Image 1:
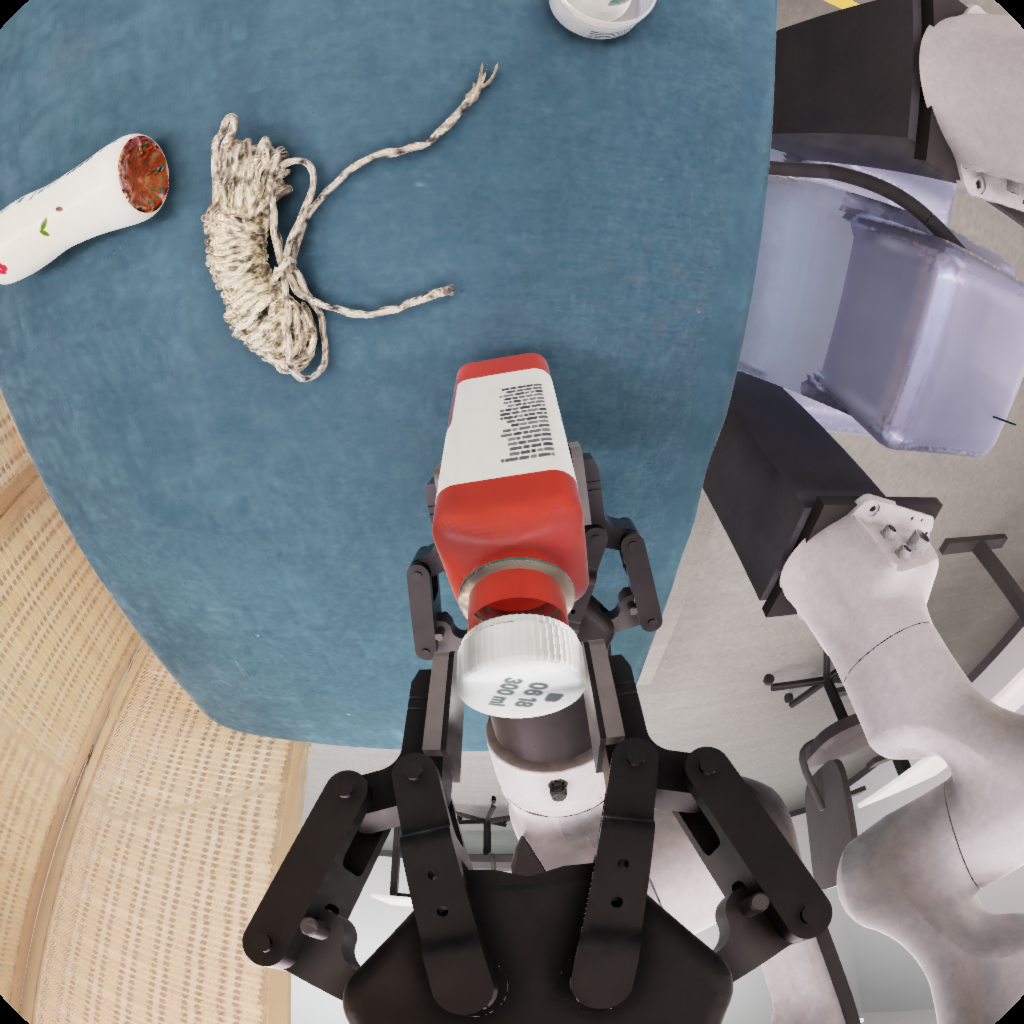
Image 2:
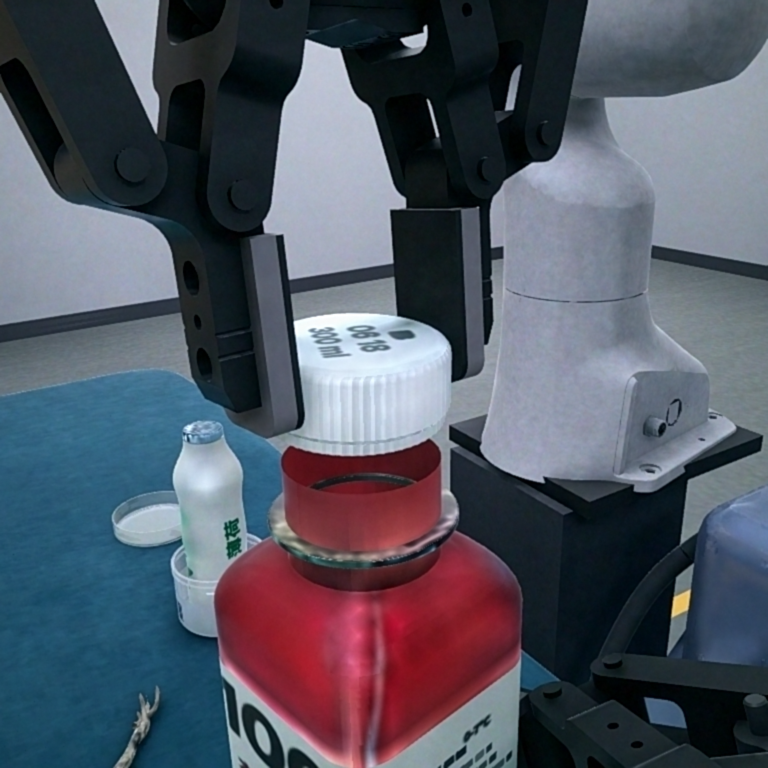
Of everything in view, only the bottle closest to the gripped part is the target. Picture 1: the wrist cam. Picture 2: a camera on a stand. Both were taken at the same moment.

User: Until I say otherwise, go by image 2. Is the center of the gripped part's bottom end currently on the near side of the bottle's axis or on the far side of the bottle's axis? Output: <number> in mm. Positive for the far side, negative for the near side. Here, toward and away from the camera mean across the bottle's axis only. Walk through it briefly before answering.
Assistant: Image 2: leading end at (355, 415), bottle at (363, 508)
Image 1: leading end at (519, 647), bottle at (516, 601)
Let g be the gap along the axis, d the offset away from image 2's camera, and s the offset to the right in image 2
s ≈ -1.0 mm
In image 2 it looks 19.9 mm out along the axis: 0.87 g + 0.49 d = 19.9
In image 1 it looks 15.3 mm out along the axis: 0.76 g - 0.54 d + 0.35 s = 15.3
Solving: g = 21.9 mm, d = 1.8 mm
So: 1.8
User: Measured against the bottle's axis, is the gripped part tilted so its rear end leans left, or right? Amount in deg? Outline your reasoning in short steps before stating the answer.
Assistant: Leading end at (355, 415)
10 mm back along its center line: (354, 372)
If it were straight, that would be at (353, 372)
The difference has a component of 1.3 px right
At about 4.71 px/mm, that's 1.3 / 4.71 = 0.3 mm
Its rear end leans asin(0.3 / 10) = 2° that way, so its leading end points left
So: right, 2°
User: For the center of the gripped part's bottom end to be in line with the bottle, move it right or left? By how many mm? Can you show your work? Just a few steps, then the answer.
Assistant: Leading end at (355, 415), bottle at (363, 508)
Gap along the axis ≈ 21.8 mm
Pushed straight on, it lands at (358, 504)
Its miss has a component of 4.3 px left
Scale that way ≈ 4.44 px/mm
Offset = 4.3 / 4.44 = 1.0 mm
So: right, 1.0 mm
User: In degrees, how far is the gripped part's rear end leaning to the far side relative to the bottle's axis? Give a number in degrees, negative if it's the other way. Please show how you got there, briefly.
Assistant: If it were straight, the gripped part would be seen about 67° from end-on
It's seen about 66° from end-on
Its rear end leans 67 - 66 = 1° to the near side, so its leading end points to the far side
So: -1
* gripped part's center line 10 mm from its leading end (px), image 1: (521, 673)
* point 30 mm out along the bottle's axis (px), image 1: (520, 671)
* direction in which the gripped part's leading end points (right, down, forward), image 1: [-0.04, -0.66, 0.75]
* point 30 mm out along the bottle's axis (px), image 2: (358, 383)
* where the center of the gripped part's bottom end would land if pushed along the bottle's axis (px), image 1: (517, 598)
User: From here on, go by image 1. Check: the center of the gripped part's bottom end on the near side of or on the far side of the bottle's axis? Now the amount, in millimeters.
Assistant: near side, 2.1 mm
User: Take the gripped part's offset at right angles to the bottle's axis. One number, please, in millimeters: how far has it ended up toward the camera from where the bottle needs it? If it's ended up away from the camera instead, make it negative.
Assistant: +2.1 mm
